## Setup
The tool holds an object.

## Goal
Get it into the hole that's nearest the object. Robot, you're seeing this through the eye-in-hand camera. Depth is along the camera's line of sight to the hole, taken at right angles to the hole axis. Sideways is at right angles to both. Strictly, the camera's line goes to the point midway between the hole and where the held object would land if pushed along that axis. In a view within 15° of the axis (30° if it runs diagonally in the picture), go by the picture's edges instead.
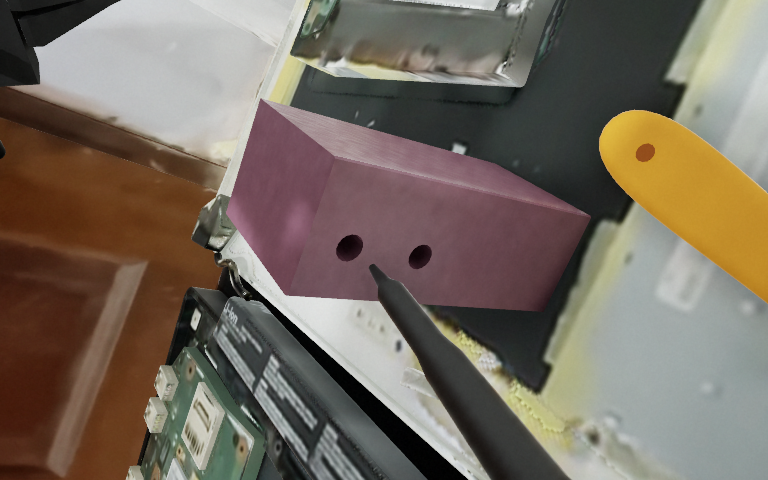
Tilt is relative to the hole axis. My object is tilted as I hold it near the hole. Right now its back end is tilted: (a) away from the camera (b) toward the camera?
a

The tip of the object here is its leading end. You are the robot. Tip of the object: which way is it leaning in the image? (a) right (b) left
a

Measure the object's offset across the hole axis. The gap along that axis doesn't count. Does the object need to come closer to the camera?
No.

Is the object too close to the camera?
Yes.
